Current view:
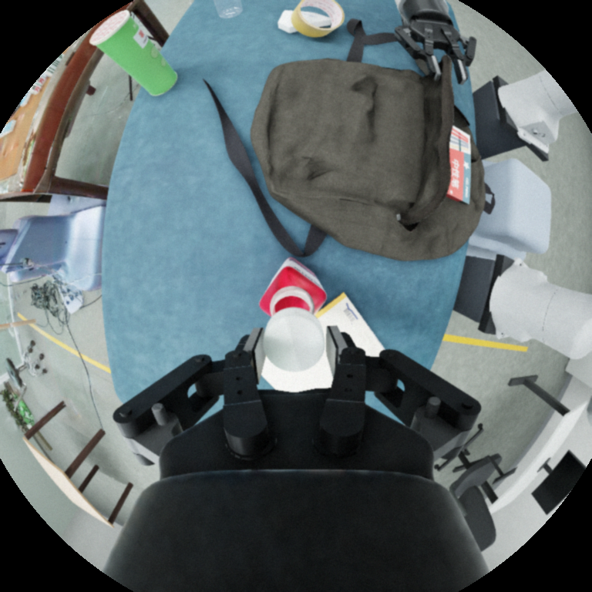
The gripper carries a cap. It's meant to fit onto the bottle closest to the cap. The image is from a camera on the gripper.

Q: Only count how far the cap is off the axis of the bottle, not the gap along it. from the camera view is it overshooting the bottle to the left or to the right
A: to the right
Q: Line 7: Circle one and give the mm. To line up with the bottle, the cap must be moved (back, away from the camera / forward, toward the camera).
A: Forward, toward the camera, 4.6 mm
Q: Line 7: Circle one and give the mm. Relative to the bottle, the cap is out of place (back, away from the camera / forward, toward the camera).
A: Back, away from the camera, 4.6 mm
